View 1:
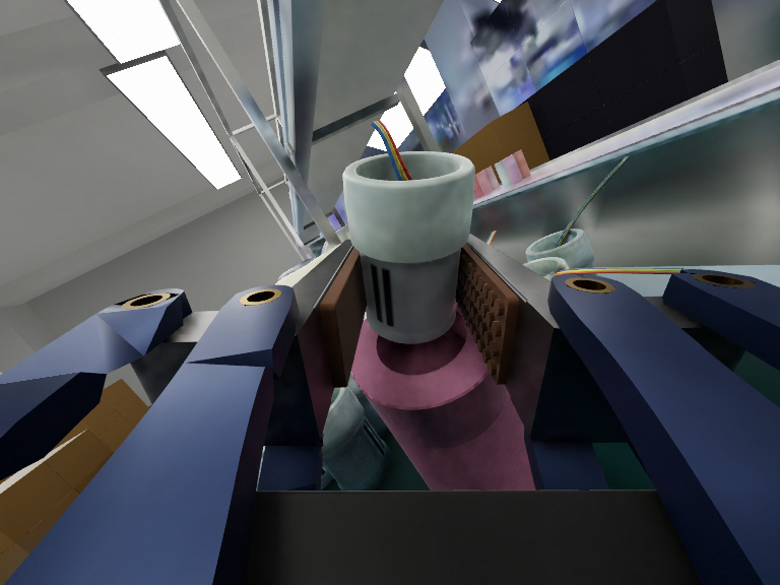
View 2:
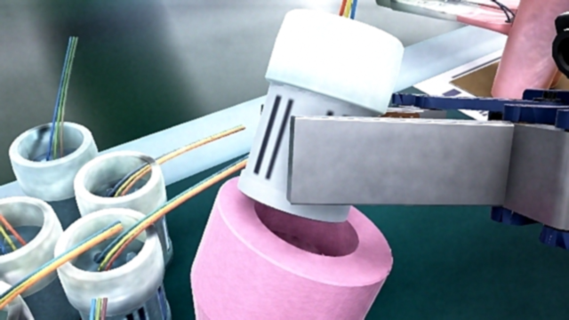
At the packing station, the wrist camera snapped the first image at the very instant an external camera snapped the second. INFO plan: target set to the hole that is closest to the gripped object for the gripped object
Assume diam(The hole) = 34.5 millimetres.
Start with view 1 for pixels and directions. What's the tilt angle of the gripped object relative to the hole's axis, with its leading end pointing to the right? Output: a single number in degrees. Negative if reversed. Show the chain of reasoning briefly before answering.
Leading end at [410, 311]
50 mm back along its center line: [407, 174]
If it were straight, that would be at [359, 184]
The difference has a component of 48.1 px to the right
At about 3.67 px/mm, that's 48.1 / 3.67 = 13.1 mm
Its back end leans asin(13.1 / 50) = 15° that way, so its leading end points to the left
Answer: -15
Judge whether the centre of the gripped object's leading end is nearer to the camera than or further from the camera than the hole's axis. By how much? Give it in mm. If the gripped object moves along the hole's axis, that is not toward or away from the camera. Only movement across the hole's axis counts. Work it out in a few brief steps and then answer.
View 1: leading end at [410, 311], hole at [419, 334]
View 2: leading end at [291, 202], hole at [307, 220]
Let g be the gap along the axis, d the offset away from view 1's camera, and s the offset to the right in view 1
s ≈ 0.0 mm
In view 1 it looks 9.4 mm out along the axis: 0.69 g + 0.72 d = 9.4
In view 2 it looks 2.9 mm out along the axis: 0.89 g - 0.26 d + 0.37 s = 2.9
Solving: g = 5.5 mm, d = 7.8 mm
Answer: Further, 7.8 mm
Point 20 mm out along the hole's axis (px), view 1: [403, 294]
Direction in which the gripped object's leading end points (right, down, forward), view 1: [0.06, 0.79, 0.61]
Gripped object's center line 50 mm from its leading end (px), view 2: [342, 38]
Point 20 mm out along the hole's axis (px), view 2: [331, 164]
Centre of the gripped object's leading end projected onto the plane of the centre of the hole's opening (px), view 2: [285, 217]
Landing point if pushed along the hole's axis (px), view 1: [414, 321]
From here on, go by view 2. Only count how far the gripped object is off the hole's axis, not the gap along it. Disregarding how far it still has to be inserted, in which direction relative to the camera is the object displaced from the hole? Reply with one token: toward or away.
toward
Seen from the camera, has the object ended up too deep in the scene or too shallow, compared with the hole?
Too shallow
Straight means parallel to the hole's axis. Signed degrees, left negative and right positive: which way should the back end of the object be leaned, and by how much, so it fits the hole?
+6°
